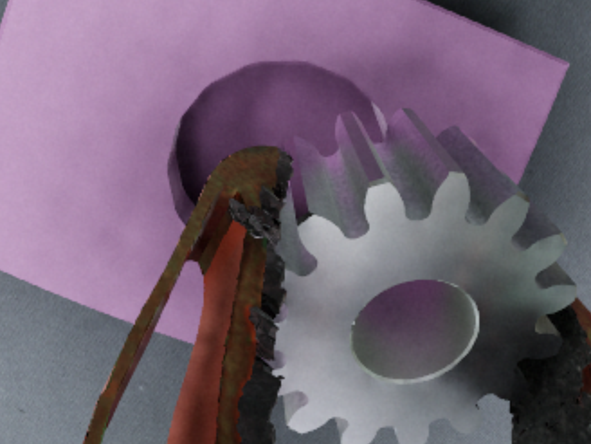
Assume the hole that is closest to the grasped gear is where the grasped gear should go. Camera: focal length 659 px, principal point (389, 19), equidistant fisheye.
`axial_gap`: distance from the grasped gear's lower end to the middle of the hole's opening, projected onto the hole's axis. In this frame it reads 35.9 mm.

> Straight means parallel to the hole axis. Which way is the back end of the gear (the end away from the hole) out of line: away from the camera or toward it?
Away from the camera

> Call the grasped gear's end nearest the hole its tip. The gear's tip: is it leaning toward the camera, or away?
toward
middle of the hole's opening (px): (283, 174)
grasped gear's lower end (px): (376, 238)
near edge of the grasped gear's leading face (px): (341, 112)
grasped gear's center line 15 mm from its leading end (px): (397, 291)
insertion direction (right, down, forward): [-0.20, -0.08, 0.98]
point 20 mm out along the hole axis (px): (288, 210)
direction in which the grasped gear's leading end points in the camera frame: [-0.20, -0.16, 0.97]
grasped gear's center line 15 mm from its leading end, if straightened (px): (397, 283)
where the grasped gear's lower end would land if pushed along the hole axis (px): (344, 168)
